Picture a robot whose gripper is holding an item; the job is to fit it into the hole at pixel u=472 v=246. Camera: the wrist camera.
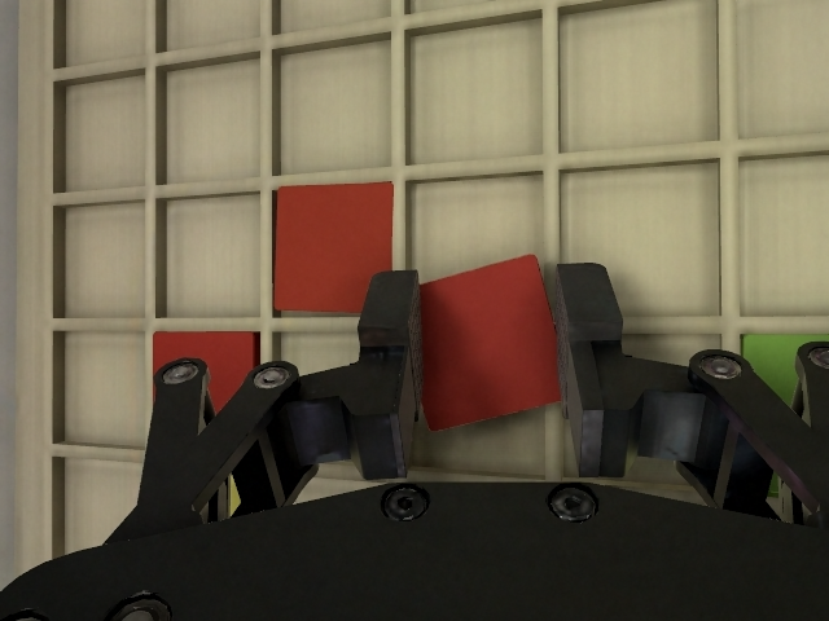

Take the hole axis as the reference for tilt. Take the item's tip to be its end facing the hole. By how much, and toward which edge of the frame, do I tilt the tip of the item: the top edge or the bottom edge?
7° toward the bottom edge
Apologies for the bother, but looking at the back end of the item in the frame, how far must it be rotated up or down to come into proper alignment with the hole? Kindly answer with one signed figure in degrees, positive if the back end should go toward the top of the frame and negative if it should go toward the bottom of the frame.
+7°
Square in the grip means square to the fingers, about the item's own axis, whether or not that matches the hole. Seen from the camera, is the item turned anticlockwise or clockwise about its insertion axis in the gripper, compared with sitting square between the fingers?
Anticlockwise
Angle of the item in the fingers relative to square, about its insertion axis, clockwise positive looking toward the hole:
-13°
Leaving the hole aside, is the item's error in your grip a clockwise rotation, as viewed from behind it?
No
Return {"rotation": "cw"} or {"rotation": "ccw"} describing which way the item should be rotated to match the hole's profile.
{"rotation": "cw"}
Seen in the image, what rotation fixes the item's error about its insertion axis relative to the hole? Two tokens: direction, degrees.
clockwise 14
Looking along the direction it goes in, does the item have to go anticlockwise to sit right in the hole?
No
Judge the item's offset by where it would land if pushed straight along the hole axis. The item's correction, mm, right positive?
-3.0 mm
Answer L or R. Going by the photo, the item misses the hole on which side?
R
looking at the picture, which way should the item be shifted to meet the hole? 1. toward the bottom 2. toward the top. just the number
2
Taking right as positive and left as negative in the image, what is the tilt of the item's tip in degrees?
-12°
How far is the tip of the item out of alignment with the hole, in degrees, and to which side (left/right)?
12 degrees, left
